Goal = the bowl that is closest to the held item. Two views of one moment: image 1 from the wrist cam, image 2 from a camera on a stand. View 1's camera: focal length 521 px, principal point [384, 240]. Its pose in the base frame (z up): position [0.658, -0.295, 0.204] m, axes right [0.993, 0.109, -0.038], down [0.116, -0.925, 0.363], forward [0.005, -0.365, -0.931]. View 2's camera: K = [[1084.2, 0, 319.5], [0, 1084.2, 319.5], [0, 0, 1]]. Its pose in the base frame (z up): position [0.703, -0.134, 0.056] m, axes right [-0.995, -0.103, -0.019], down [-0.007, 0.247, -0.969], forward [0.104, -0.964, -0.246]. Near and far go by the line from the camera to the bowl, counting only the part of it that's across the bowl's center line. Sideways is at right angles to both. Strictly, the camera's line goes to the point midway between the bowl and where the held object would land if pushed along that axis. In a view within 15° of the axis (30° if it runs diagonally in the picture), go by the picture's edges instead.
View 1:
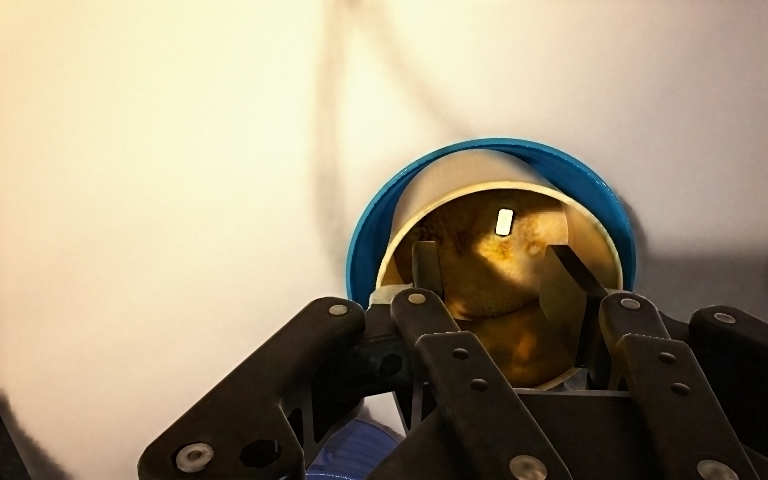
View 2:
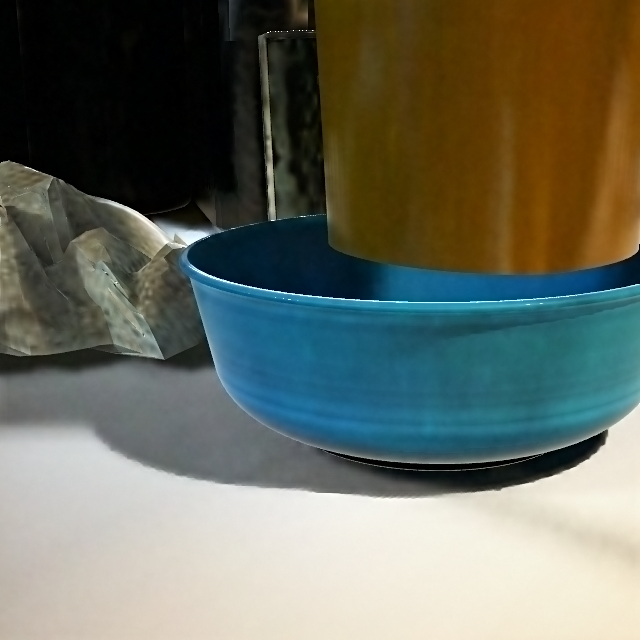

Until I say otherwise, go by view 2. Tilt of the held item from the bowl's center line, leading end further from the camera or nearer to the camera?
nearer
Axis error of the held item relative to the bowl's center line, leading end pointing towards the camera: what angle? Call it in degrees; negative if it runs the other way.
2
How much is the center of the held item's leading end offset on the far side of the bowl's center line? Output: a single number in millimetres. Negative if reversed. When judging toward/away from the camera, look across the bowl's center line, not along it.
-22.1
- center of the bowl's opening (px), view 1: [488, 282]
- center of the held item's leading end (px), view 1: [474, 232]
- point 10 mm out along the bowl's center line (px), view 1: [492, 293]
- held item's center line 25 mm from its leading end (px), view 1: [483, 259]
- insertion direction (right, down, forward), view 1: [0.04, -0.36, 0.93]
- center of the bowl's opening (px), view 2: [432, 246]
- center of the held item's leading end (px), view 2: [480, 247]
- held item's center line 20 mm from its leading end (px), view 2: [482, 152]
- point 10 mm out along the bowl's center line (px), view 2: [432, 203]
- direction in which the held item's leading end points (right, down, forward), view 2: [0.01, 0.98, 0.22]
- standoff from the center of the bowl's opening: 3.8 mm
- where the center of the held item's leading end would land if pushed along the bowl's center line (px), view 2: [480, 265]
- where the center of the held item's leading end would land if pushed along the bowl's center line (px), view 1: [473, 228]
